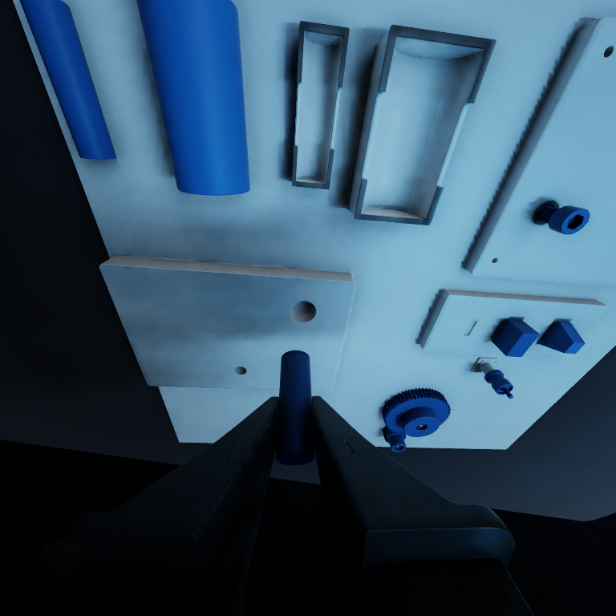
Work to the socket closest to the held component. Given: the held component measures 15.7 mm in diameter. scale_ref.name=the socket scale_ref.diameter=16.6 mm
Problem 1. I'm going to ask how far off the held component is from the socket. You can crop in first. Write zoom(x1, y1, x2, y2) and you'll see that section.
zoom(180, 170, 450, 440)
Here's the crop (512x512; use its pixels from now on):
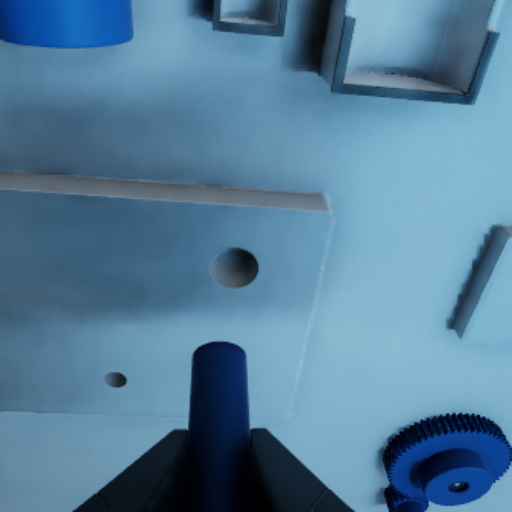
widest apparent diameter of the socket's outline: 49 px
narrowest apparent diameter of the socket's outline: 40 px

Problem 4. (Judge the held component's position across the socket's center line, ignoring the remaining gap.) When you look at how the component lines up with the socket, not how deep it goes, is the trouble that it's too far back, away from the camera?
Yes

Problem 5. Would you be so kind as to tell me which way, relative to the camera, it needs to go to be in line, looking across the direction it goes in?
Toward the camera
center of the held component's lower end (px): [219, 356]
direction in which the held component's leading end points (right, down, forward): [-0.04, -0.69, 0.73]
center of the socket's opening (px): [234, 268]
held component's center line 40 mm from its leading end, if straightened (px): [216, 489]

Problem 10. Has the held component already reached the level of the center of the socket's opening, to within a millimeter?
no

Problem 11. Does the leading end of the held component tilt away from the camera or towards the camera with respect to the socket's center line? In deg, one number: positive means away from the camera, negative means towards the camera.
-10

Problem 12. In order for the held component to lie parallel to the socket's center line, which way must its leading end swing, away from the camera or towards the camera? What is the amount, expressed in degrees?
away, 10°
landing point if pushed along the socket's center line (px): [221, 284]

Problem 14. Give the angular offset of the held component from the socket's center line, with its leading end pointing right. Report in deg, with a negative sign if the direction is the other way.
-1
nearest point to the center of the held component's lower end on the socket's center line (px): [235, 339]
